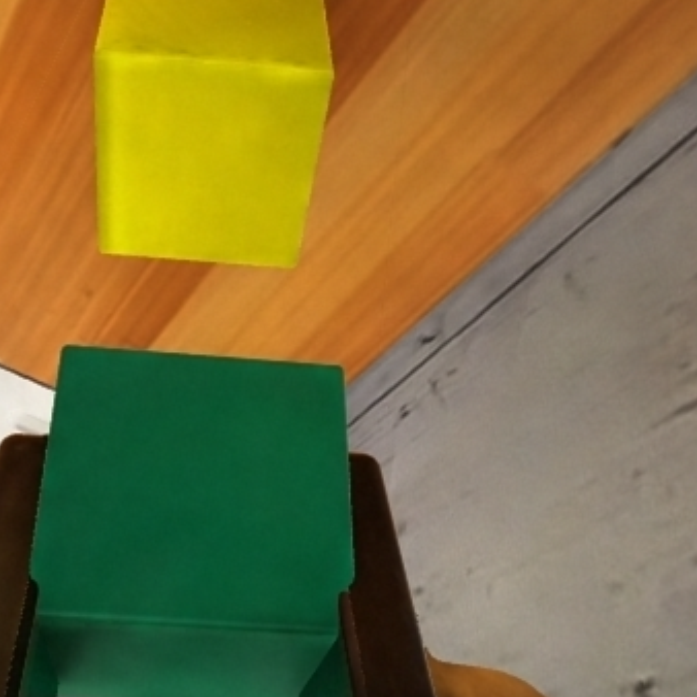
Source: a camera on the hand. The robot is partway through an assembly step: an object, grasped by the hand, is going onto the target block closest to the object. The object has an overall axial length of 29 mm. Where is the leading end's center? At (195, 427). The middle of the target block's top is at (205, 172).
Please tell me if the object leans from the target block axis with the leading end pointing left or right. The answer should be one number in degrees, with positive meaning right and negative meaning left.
0.3
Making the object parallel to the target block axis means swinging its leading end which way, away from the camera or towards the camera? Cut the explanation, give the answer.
Away
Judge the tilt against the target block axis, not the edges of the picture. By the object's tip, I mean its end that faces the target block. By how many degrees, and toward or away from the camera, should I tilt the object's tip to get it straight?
10.1 degrees, away from the camera.
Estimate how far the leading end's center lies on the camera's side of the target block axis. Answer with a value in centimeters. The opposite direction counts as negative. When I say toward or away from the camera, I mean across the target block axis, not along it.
-1.1
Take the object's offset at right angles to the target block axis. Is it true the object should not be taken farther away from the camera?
Yes
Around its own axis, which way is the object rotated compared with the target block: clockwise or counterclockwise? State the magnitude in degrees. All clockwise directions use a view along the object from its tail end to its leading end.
0.2° clockwise
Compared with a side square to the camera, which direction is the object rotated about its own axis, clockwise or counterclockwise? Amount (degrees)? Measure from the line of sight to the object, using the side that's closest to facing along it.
2.2° clockwise
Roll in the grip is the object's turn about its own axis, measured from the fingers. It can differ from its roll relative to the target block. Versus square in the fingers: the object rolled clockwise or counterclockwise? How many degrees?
0.1° clockwise
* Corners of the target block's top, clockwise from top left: (92, 50), (336, 72), (296, 271), (97, 255)
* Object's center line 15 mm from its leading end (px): (189, 543)
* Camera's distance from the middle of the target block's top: 12.1 cm
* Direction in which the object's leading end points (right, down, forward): [0.04, -0.88, 0.46]
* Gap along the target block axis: 3.6 cm
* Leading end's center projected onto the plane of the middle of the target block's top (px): (203, 239)
